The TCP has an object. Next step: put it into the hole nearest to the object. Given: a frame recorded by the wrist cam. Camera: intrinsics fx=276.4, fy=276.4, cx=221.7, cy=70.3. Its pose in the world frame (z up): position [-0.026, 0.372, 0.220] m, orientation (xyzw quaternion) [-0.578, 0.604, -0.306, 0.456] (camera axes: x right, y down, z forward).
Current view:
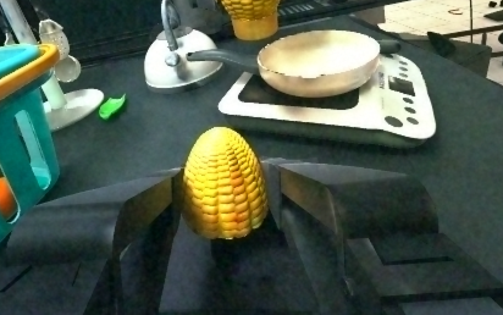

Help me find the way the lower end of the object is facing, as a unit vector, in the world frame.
[-0.18, 0.11, -0.98]

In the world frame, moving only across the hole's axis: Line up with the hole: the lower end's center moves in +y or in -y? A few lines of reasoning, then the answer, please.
Move right ≈ 8.8 mm, along [0.25, -0.97, 0.00]
Move away from the camera ≈ -1.4 mm, along [0.97, 0.25, 0.00]
y: 8.8 × -0.97 + -1.4 × 0.25 = -8.9 mm
So: -y

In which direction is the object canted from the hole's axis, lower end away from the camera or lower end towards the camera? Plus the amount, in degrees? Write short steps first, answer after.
If it were straight, the object would be seen about 41° from end-on
It's seen about 50° from end-on
Its top leans 50 - 41 = 9° away from the camera, so its lower end points towards the camera
So: Towards, 9°

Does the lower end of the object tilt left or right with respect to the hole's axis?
Left

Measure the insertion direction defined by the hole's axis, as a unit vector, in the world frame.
[0.00, 0.00, -1.00]

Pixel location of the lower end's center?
(225, 205)

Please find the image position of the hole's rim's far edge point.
(242, 202)

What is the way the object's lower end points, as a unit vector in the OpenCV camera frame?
[0.08, 0.97, 0.25]

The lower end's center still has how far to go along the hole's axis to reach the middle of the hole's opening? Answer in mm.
23.9 mm

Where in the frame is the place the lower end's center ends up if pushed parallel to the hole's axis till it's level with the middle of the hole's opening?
(234, 239)

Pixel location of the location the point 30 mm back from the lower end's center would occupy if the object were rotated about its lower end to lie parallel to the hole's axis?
(211, 154)

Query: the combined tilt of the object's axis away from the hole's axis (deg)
12°
